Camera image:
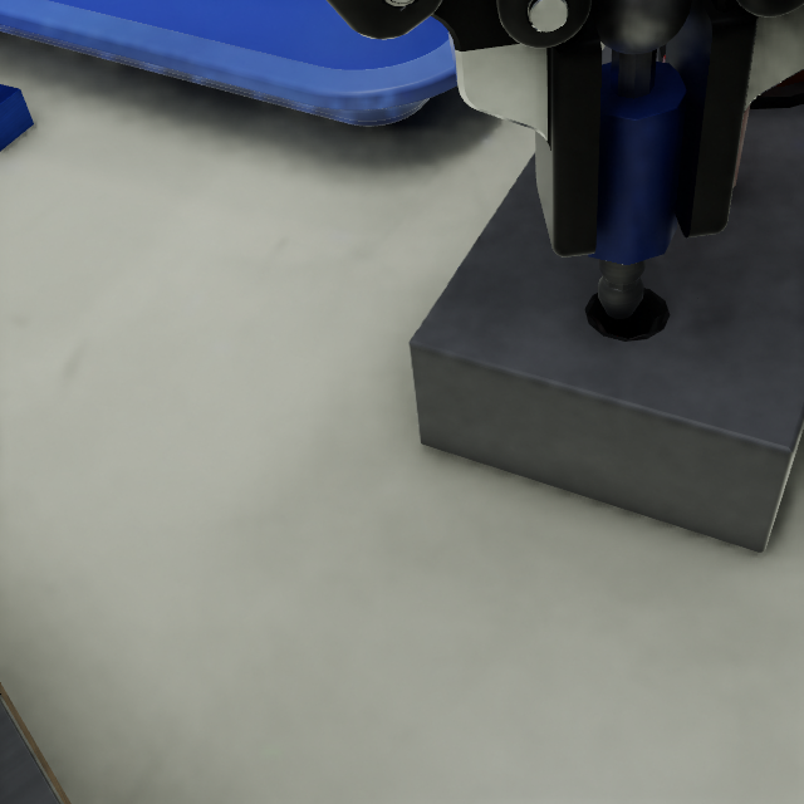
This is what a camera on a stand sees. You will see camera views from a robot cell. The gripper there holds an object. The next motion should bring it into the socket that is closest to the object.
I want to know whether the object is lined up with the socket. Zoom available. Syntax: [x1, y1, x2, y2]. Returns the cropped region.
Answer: [520, 200, 720, 400]
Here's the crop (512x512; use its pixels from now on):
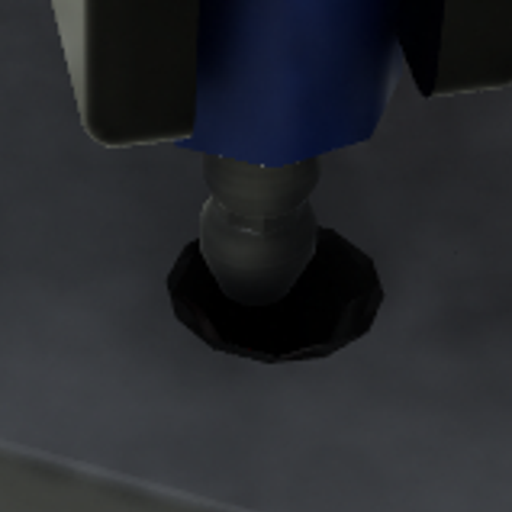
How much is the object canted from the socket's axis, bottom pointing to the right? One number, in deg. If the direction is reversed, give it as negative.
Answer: +1
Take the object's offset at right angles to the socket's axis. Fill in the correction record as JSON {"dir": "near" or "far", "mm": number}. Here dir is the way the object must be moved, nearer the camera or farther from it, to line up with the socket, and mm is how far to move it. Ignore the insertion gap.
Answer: {"dir": "far", "mm": 2.6}
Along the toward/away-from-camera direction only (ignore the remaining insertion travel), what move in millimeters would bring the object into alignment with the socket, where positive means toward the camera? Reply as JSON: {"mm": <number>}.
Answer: {"mm": -2.6}
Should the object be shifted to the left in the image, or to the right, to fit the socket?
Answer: It should be shifted to the right.
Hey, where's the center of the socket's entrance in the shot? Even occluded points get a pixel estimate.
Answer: (274, 288)
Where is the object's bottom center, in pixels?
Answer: (255, 284)
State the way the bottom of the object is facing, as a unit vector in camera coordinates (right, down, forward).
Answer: [0.11, 0.67, 0.74]
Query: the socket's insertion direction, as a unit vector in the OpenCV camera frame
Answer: [0.09, 0.67, 0.74]
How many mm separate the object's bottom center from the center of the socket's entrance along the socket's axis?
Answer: 2.6 mm
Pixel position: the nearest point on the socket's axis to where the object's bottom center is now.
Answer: (277, 261)
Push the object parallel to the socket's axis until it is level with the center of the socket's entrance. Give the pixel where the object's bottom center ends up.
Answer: (252, 311)
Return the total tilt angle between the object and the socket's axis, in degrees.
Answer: 1
